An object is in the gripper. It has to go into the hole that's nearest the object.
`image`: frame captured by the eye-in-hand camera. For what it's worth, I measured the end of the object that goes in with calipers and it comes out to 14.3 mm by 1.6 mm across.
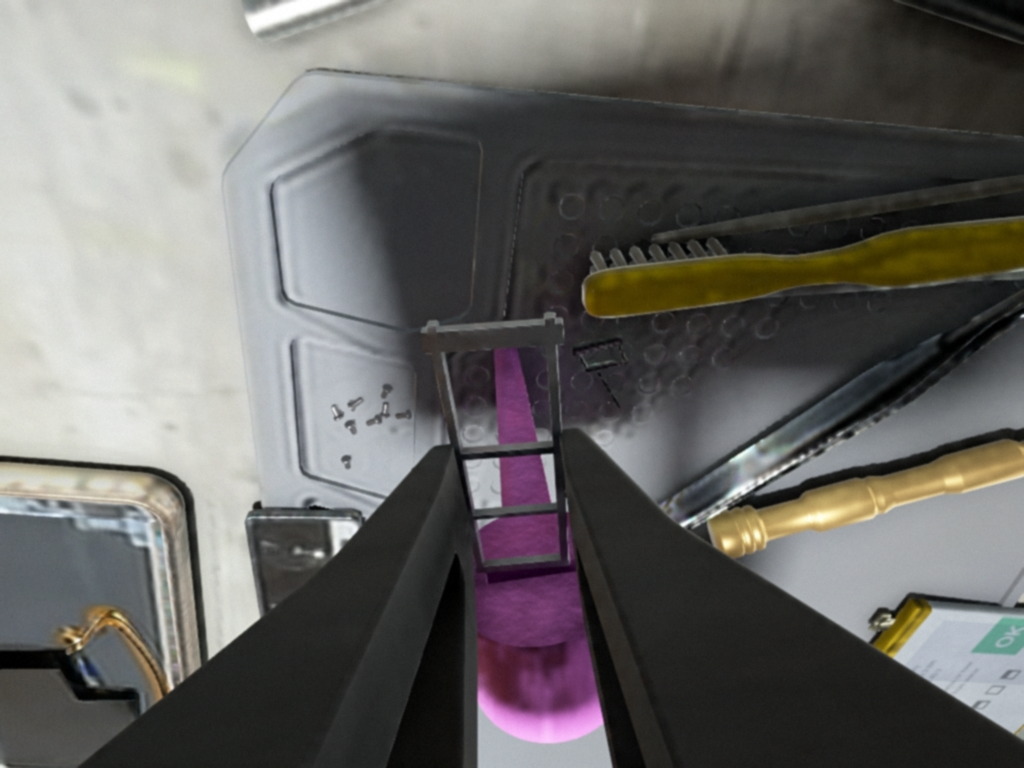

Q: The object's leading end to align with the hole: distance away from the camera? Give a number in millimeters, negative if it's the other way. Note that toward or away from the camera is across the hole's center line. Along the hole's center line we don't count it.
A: +0.2
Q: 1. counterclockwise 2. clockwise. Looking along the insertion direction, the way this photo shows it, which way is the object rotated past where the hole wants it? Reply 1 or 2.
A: 2
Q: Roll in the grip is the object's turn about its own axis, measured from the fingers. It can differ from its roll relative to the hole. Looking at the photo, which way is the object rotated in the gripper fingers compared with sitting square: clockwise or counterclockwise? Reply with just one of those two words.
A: clockwise
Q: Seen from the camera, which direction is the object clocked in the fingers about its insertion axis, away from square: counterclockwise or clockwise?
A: clockwise
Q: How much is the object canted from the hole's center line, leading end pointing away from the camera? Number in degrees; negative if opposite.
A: 0
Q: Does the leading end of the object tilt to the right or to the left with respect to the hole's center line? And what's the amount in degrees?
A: Left, 1 degree
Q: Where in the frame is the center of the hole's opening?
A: (535, 570)
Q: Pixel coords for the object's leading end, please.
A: (523, 568)
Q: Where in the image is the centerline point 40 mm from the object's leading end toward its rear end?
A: (490, 336)
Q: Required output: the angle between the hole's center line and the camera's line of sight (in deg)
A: 41 degrees
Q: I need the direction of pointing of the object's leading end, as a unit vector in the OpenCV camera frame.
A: [0.11, 0.83, 0.55]
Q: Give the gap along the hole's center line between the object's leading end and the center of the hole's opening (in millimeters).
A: 1.1 mm
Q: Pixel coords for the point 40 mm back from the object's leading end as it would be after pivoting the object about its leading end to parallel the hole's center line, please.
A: (485, 338)
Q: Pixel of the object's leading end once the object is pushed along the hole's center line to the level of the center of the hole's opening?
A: (524, 573)
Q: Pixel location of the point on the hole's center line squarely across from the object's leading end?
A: (534, 566)
